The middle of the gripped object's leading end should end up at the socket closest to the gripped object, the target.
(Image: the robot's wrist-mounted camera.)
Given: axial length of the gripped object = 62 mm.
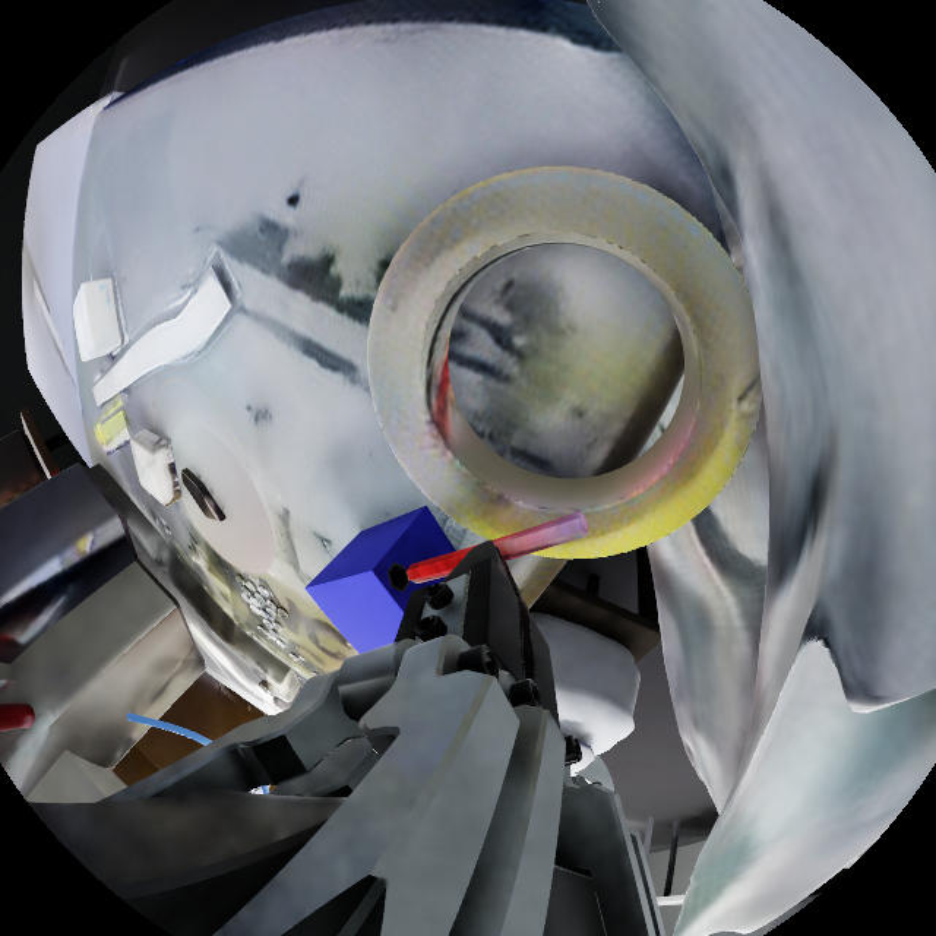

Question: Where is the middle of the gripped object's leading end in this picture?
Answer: (412, 574)
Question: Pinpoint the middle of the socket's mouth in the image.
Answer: (398, 577)
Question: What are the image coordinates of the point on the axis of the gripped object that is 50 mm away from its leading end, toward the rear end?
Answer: (543, 536)
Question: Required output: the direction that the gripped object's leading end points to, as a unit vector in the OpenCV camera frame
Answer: [-0.80, 0.35, 0.48]
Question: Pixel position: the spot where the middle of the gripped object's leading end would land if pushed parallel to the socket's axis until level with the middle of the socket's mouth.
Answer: (403, 576)
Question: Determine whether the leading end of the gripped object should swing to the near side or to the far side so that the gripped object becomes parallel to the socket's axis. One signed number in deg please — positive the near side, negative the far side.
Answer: 0
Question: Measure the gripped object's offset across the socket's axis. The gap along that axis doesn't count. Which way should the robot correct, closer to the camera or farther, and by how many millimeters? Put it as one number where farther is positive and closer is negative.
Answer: -2.4 mm
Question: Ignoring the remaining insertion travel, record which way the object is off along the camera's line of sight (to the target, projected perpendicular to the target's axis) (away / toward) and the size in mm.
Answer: Away, 2.4 mm
